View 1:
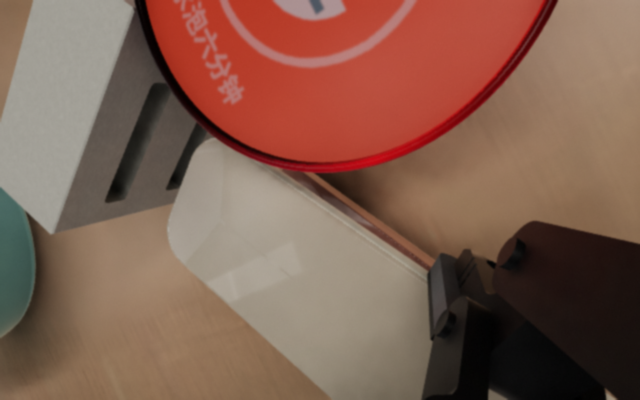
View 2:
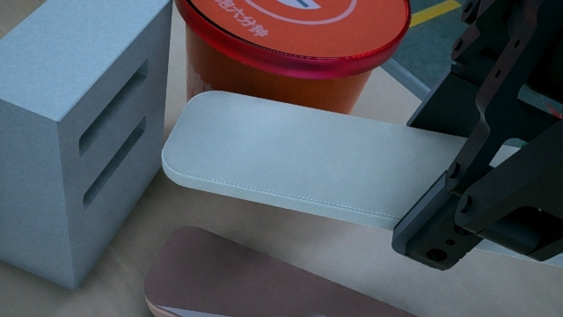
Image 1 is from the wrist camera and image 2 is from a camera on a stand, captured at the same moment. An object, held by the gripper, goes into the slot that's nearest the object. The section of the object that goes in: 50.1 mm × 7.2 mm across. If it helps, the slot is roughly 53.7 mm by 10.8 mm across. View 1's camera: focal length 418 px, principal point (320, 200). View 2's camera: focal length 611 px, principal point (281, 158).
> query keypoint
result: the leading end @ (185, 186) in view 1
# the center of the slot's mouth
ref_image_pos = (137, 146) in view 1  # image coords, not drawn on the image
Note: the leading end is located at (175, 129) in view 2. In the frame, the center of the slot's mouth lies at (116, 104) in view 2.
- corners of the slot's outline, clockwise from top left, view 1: (152, 81), (174, 84), (125, 199), (103, 204)
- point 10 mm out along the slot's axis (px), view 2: (139, 113)
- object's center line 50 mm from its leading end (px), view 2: (300, 154)
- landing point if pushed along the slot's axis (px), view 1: (137, 147)
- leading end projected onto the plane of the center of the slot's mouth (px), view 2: (115, 106)
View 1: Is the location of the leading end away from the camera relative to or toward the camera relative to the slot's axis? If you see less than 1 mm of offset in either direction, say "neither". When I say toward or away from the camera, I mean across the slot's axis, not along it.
neither
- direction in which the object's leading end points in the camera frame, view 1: [-0.77, -0.52, 0.37]
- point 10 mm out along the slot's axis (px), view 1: (156, 161)
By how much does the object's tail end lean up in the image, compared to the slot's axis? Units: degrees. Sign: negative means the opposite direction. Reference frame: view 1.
+1
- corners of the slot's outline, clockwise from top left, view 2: (148, 56), (147, 76), (79, 159), (78, 139)
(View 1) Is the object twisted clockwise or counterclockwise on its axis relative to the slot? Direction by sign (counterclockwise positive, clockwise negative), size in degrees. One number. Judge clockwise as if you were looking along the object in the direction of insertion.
-1
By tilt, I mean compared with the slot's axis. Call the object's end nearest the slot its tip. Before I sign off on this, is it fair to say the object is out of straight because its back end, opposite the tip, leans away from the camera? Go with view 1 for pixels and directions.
No
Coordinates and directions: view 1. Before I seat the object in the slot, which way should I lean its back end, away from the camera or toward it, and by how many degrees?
Away from the camera, by 10 degrees.
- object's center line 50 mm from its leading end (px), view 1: (285, 265)
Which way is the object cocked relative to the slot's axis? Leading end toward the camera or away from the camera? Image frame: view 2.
away
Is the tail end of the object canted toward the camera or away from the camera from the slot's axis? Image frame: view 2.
toward
